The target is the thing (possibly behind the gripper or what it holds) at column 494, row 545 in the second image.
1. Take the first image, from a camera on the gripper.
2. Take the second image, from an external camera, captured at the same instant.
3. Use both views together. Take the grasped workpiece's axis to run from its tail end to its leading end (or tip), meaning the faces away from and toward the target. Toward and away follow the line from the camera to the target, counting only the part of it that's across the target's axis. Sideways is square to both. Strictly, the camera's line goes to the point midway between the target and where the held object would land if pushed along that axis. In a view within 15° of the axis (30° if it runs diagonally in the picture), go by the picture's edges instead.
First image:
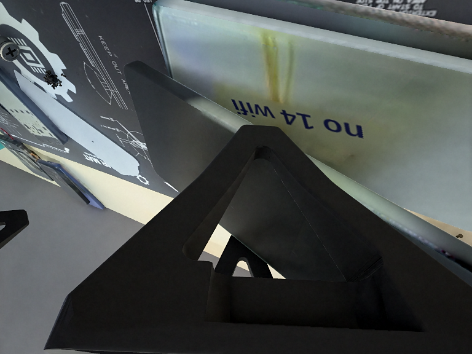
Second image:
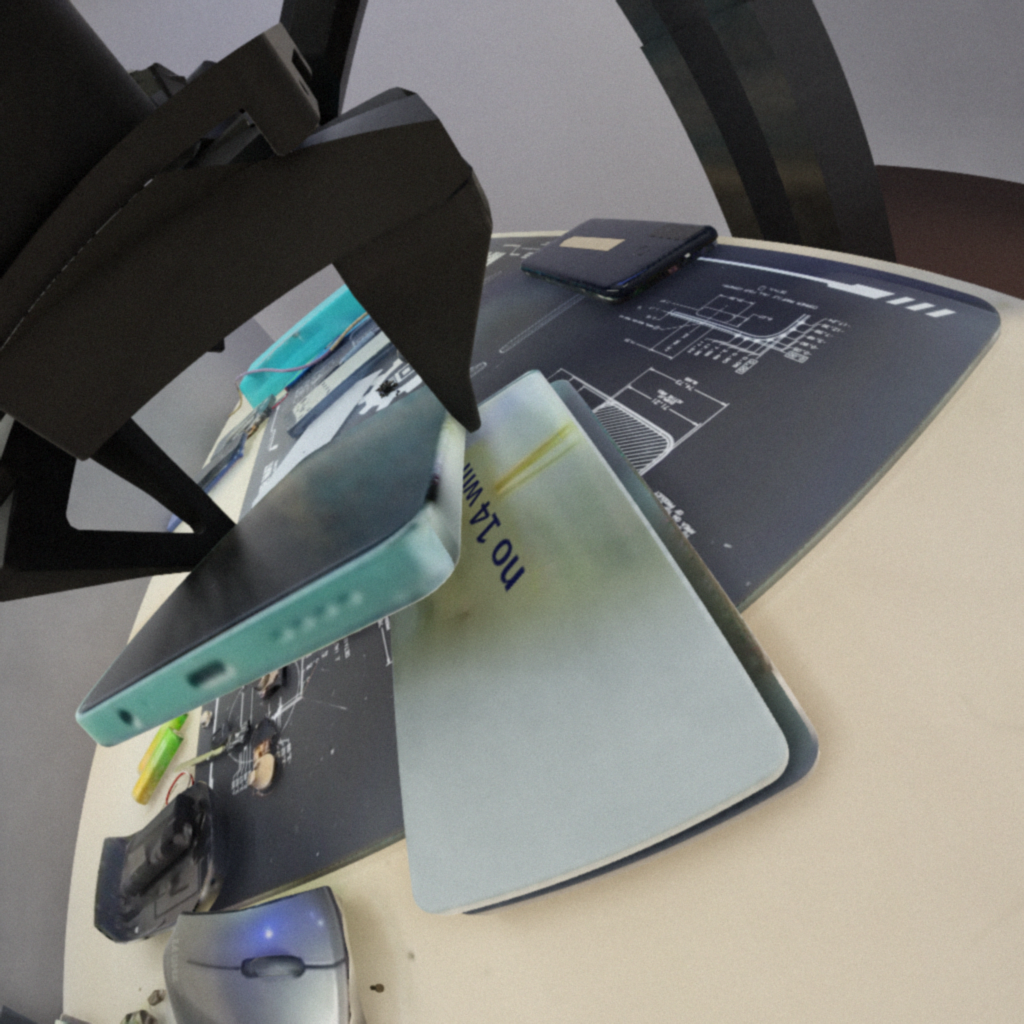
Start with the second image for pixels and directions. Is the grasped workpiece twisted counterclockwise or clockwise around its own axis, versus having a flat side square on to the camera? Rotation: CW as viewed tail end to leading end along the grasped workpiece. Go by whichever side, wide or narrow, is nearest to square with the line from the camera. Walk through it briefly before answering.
Across its leading end, its midline runs from [243, 555] to [469, 427]
Square to the camera, that would run from [230, 576] to [460, 420]
So it's rolled about 23° clockwise
Answer: clockwise

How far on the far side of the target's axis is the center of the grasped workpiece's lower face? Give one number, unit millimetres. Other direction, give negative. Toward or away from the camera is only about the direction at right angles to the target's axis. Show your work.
The second image: leading end at [343, 496], target at [494, 545]
The first image: leading end at [255, 192], target at [323, 125]
Let g be the gap along the axis, d the offset away from the second image's camera, and s the offset to the right in the second image
s ≈ -19.9 mm
In the second image it looks 38.2 mm out along the axis: 0.8 g + 0.59 d + 0.06 s = 38.2
In the first image it looks -17.6 mm across the axis (right is positive): -0.91 d - 0.41 s = -17.6
Solving: g = 28.4 mm, d = 28.3 mm
Answer: 28.3

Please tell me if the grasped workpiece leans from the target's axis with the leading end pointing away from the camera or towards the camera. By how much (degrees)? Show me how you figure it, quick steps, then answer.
Leading end at [343, 496]
10 mm back along its center line: [324, 466]
If it were straight, that would be at [319, 472]
The difference has a component of 2.1 px away from the camera
At about 1.09 px/mm, that's 2.1 / 1.09 = 1.9 mm
Its tail end leans asin(1.9 / 10) = 11° that way, so its leading end points towards the camera
Answer: 11° towards
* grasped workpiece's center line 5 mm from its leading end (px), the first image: [249, 198]
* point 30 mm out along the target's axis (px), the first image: [302, 174]
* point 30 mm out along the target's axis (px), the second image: [425, 467]
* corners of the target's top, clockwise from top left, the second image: [386, 466], [536, 365], [801, 760], [410, 917]
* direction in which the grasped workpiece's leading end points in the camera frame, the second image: [0.45, 0.81, 0.37]
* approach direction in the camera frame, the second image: [0.51, 0.64, 0.57]
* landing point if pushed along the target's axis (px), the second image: [406, 556]
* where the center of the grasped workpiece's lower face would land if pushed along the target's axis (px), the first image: [276, 154]
